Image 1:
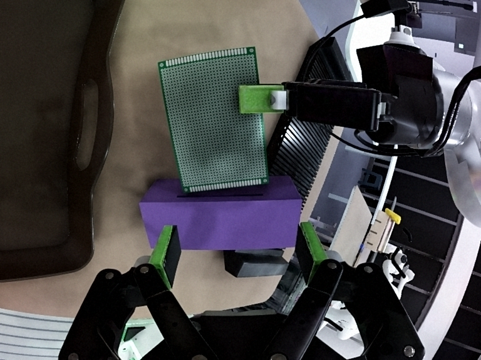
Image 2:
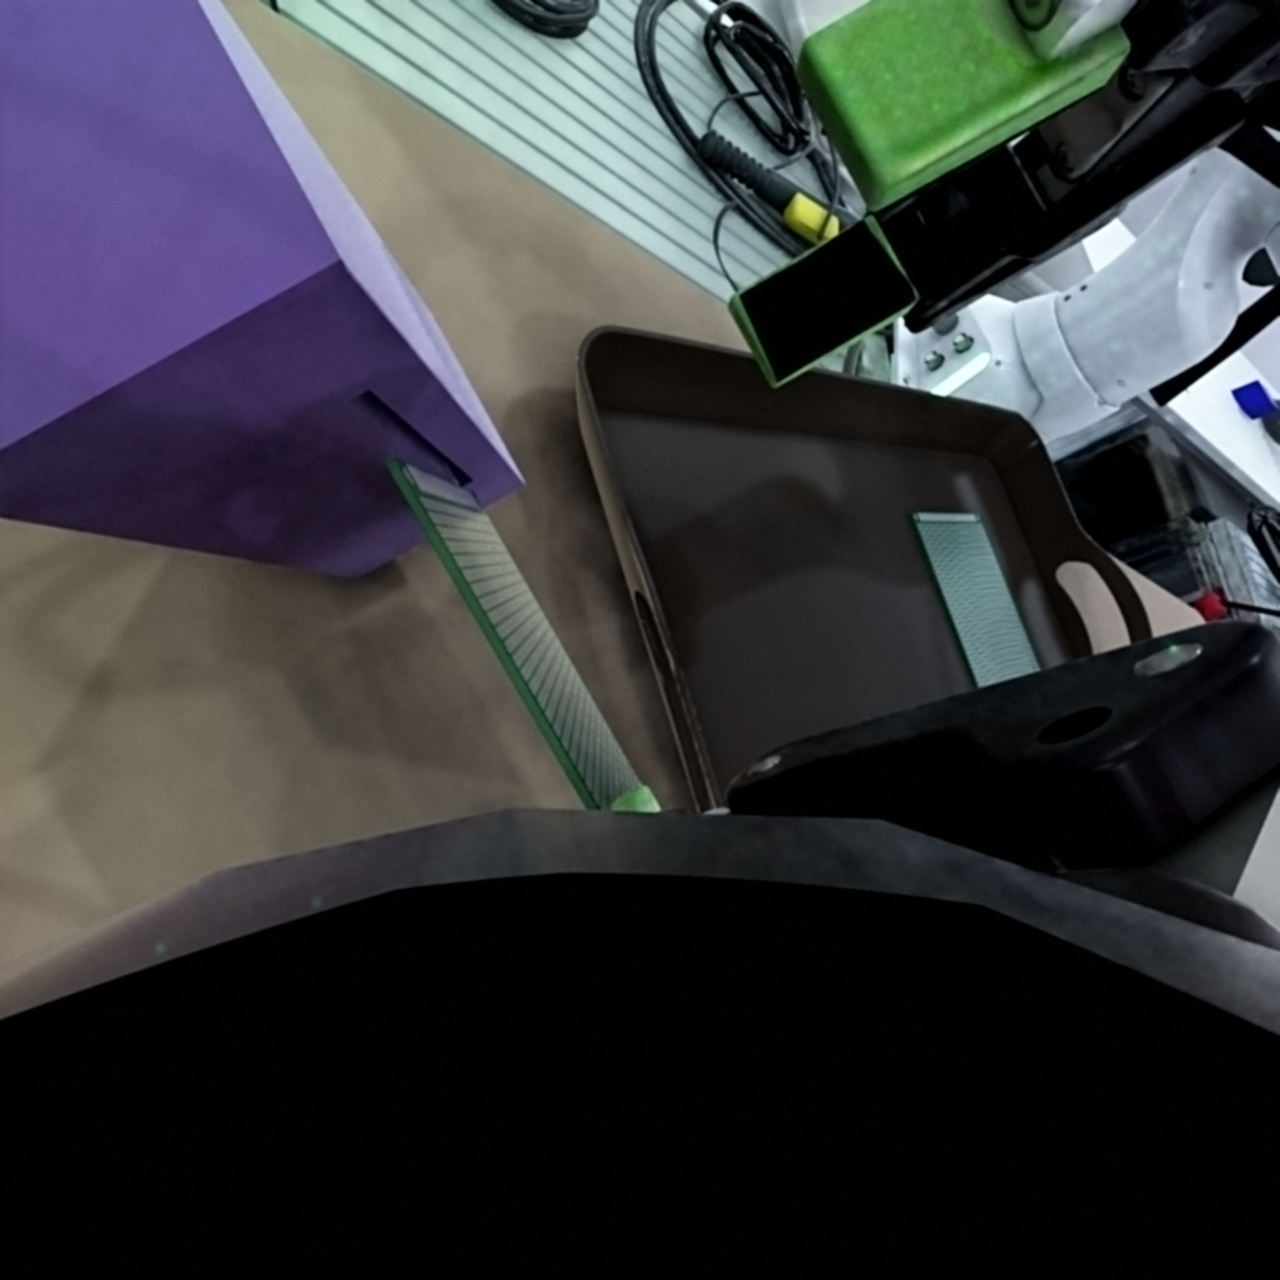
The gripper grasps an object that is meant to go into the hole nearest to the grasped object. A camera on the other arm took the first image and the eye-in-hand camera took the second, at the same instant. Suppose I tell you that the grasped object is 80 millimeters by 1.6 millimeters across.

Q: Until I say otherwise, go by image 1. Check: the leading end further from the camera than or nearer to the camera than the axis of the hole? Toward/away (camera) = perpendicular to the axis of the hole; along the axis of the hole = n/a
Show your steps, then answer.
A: Image 1: leading end at (225, 188), hole at (219, 195)
Image 2: leading end at (439, 479), hole at (425, 450)
Let g be the gap along the axis, d the offset away from image 1's camera, and s the offset to the right in image 1
s ≈ 6.1 mm
In image 1 it looks 6.8 mm out along the axis: 0.89 g + 0.46 d - 0.01 s = 6.8
In image 2 it looks -0.5 mm across the axis (right is positive): -0.98 d - 0.2 s = -0.5
Solving: g = 8.1 mm, d = -0.7 mm
So: nearer
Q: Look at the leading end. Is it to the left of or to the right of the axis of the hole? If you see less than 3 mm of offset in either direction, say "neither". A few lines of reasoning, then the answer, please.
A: Leading end at (225, 188), hole at (219, 195)
Gap along the axis ≈ 8.1 mm
Pushed straight in, it lands at (225, 195)
Its miss has a component of 6.5 px to the right
Scale that way ≈ 1.07 px/mm
Offset = 6.5 / 1.07 = 6.1 mm
So: right
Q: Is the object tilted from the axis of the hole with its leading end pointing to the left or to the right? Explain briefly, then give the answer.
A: Leading end at (225, 188)
50 mm back along its center line: (217, 135)
If it were straight, that would be at (222, 134)
The difference has a component of 5.8 px to the left
At about 1.18 px/mm, that's 5.8 / 1.18 = 4.9 mm
Its tail end leans asin(4.9 / 50) = 6° that way, so its leading end points to the right
So: right
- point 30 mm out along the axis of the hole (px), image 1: (217, 165)
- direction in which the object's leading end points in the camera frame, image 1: [0.12, 0.91, 0.40]
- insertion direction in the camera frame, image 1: [0.02, 0.92, 0.40]
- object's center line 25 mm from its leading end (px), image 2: (504, 592)
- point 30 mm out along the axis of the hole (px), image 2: (498, 580)
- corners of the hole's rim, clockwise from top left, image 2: (348, 401), (369, 389), (473, 480), (460, 487)
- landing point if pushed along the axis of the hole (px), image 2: (419, 443)
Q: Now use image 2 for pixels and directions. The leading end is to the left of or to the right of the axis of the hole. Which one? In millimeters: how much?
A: 0.5 mm left
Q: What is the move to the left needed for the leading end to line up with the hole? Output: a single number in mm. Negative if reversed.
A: -0.5
